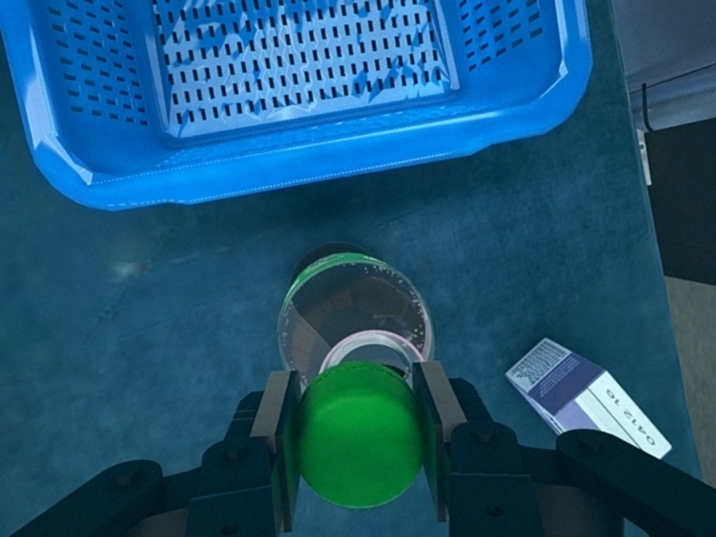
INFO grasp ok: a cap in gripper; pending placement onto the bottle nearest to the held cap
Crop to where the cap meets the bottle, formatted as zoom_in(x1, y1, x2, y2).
zoom_in(210, 297, 450, 537)
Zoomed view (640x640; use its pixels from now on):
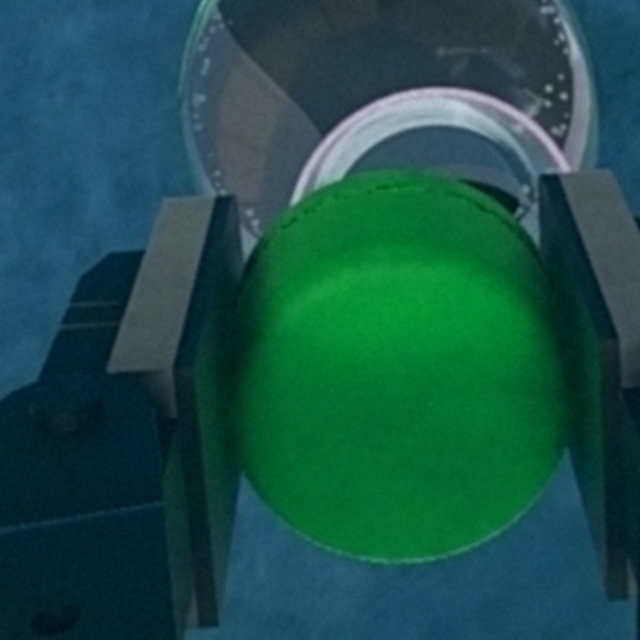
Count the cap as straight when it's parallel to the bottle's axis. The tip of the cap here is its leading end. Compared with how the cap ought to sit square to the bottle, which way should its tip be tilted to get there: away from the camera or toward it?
Away from the camera
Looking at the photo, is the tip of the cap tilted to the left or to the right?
To the right.
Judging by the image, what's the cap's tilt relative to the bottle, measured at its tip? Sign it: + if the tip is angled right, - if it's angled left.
4.8°
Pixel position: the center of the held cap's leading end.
(395, 322)
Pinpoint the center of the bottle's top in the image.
(455, 285)
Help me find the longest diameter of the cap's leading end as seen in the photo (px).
325 px
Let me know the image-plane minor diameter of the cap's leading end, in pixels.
297 px
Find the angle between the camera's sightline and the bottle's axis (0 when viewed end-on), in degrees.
20.0°
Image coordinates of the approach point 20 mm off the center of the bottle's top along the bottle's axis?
(483, 360)
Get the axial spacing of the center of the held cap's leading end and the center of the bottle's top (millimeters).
9.0 mm
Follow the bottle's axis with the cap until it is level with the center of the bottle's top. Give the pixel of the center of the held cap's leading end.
(387, 290)
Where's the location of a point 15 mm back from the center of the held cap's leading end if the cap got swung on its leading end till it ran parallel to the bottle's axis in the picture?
(410, 384)
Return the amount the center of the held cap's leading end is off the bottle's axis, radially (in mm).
6.8 mm
